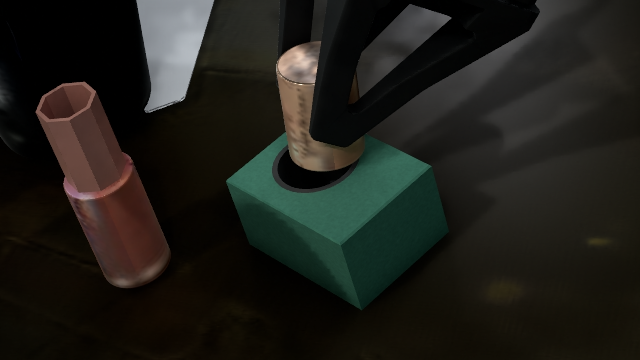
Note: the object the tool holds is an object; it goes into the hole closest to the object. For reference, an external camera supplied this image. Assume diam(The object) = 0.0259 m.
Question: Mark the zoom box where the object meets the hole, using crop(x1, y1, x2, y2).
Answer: crop(160, 30, 390, 260)
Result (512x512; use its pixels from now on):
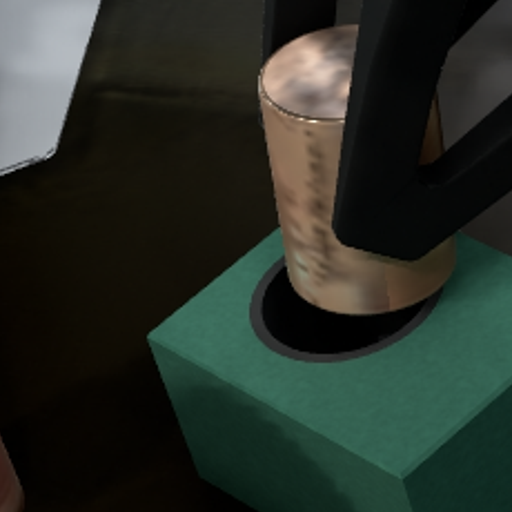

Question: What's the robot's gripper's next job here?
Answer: Swing the object's upper end 8° left and 3° to the near side, pivoting on its lower end. Move the object 5.1 mm left and 1.5 mm to the near side. Then slide it straight in.

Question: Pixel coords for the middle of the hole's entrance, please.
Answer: (346, 292)

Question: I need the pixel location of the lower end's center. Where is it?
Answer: (372, 265)

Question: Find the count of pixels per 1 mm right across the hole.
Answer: 6.6

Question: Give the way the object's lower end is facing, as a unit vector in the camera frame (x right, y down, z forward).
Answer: [0.12, 0.79, 0.61]

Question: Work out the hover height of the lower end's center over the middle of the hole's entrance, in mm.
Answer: 2.4

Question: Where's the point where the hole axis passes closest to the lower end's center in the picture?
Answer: (342, 281)

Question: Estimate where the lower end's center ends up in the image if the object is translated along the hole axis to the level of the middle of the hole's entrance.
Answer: (376, 276)

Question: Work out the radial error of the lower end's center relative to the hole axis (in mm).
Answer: 5.3
